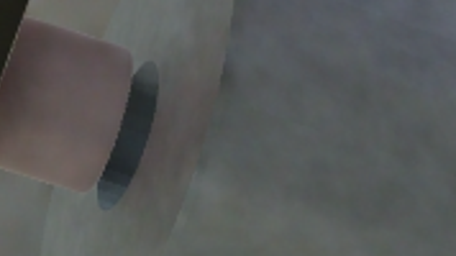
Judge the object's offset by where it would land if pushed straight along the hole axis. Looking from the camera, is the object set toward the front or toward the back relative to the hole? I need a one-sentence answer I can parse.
It is set toward the front.
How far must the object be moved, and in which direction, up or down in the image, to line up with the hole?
0.6 mm down
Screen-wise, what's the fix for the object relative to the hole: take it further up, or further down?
Take it further down on the screen.
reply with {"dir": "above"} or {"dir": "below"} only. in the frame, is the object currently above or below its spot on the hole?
{"dir": "above"}
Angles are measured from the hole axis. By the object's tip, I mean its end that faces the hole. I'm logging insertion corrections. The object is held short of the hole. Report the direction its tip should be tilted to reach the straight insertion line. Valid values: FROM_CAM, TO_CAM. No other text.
FROM_CAM
